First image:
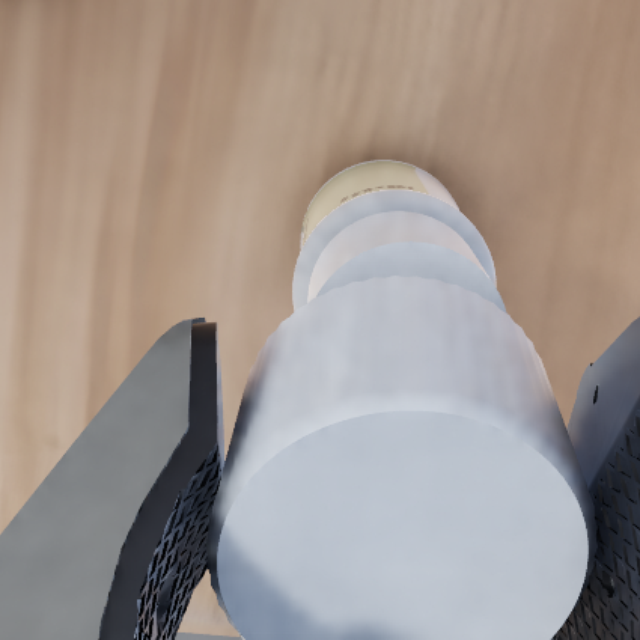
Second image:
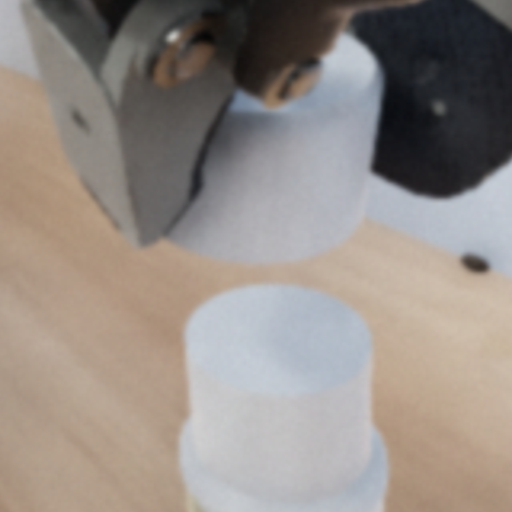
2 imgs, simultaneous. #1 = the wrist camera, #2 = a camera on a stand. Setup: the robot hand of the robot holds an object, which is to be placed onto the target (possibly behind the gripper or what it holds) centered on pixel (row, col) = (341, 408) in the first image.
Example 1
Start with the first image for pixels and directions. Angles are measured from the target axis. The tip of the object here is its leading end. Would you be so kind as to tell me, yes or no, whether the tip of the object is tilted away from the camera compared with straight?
No

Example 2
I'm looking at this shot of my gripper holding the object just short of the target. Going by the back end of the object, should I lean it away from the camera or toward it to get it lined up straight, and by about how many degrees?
Toward the camera, 8°

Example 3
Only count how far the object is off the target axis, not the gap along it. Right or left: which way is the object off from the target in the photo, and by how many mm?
Left, 3.3 mm

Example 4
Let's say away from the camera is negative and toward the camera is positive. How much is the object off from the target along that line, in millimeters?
+2.7 mm

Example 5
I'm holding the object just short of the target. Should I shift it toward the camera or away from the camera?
I should shift it away from the camera.

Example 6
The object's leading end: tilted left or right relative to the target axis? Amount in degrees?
4 degrees right

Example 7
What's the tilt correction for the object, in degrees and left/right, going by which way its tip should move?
4° left

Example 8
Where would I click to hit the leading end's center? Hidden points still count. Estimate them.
[397, 414]

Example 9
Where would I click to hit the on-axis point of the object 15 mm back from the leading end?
[401, 500]

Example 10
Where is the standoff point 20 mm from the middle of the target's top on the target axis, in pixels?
[421, 396]

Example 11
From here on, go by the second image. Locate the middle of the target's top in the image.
[275, 334]

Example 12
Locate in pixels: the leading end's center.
[245, 192]

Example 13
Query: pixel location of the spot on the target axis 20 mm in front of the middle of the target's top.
[271, 234]

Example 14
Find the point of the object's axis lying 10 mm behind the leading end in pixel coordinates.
[248, 139]

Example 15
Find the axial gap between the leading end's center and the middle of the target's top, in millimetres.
29.0

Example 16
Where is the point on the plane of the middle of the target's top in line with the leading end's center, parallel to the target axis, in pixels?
[253, 339]

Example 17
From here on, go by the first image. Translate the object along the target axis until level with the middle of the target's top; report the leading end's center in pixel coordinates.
[383, 330]

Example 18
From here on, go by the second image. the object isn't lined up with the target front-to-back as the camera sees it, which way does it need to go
back, away from the camera
